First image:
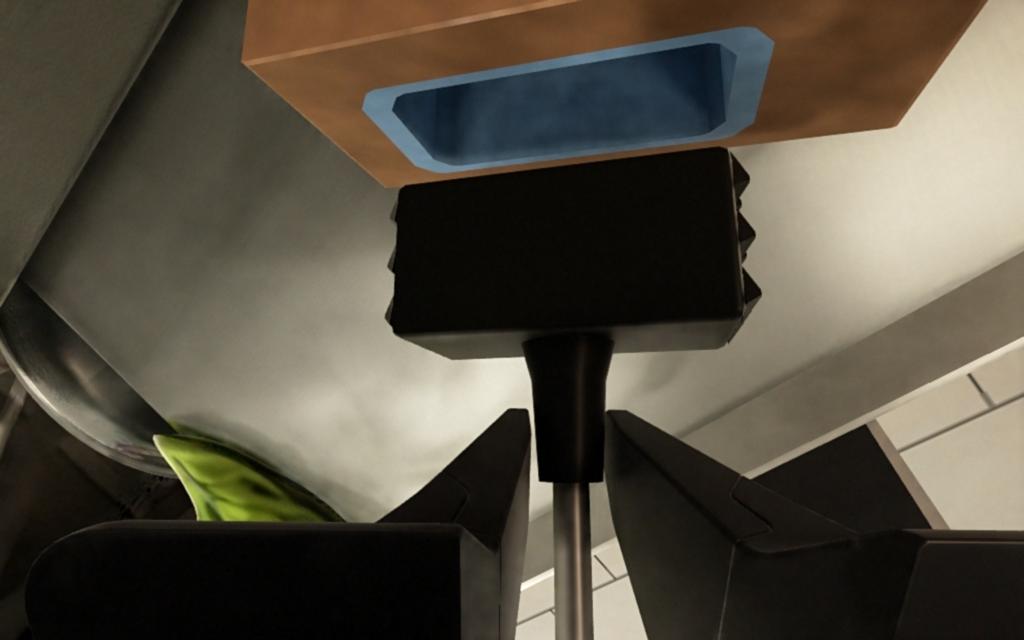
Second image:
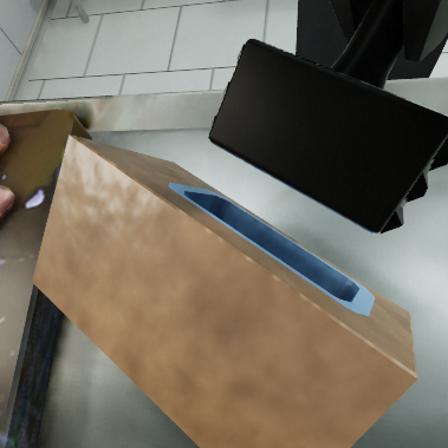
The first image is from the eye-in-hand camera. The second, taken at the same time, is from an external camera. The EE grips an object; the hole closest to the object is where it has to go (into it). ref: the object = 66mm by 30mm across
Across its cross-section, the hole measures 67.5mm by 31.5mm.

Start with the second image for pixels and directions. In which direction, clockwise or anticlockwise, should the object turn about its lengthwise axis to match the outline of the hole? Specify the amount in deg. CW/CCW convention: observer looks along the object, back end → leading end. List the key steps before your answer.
Across its leading end, its midline runs from (226, 147) to (383, 235)
Matched to the hole, that would run from (225, 147) to (383, 235)
So it's rolled about 1° clockwise
Final answer: Anticlockwise, 1°
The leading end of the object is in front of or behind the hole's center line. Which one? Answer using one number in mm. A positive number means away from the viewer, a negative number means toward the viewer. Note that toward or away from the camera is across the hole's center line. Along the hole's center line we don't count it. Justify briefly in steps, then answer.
The second image: leading end at (297, 187), hole at (271, 239)
The first image: leading end at (564, 197), hole at (560, 115)
Let g be the gap along the axis, d the offset away from the second image's camera, and s the offset to the right in the second image
s ≈ -1.3 mm
In the second image it looks 18.6 mm out along the axis: 0.98 g + 0.22 d = 18.6
In the first image it looks 0.6 mm across the axis (right is positive): 0.45 d - 0.89 s = 0.6
Solving: g = 19.3 mm, d = -1.2 mm
Final answer: -1.2
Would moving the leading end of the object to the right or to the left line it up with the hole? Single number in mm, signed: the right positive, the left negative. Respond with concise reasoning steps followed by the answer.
Leading end at (297, 187), hole at (271, 239)
Gap along the axis ≈ 19.3 mm
Pushed straight in, it lands at (267, 238)
Its miss has a component of 3.7 px to the left
Scale that way ≈ 2.85 px/mm
Offset = 3.7 / 2.85 = 1.3 mm
Final answer: +1.3
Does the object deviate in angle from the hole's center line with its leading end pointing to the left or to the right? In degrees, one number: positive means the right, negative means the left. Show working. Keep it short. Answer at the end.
Leading end at (297, 187)
50 mm back along its center line: (394, 10)
If it were straight, that would be at (397, 13)
The difference has a component of 3.6 px to the left
At about 3.8 px/mm, that's 3.6 / 3.8 = 0.9 mm
Its back end leans asin(0.9 / 50) = 1° that way, so its leading end points to the right
Final answer: +1
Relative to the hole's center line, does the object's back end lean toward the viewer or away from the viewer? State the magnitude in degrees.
Toward, 1°
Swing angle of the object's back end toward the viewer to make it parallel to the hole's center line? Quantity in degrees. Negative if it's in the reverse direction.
-1
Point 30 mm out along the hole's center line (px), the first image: (562, 251)
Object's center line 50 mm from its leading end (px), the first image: (570, 452)
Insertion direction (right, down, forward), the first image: [0.01, -0.98, 0.20]
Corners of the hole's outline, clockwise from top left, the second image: (176, 189), (221, 196), (361, 286), (349, 306)
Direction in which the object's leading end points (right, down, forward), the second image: [-0.43, 0.81, 0.40]
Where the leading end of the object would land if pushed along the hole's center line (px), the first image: (563, 111)
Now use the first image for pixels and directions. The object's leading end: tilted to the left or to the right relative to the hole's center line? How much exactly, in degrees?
Left, 1°
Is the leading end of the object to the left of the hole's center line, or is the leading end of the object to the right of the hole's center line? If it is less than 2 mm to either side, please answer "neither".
neither
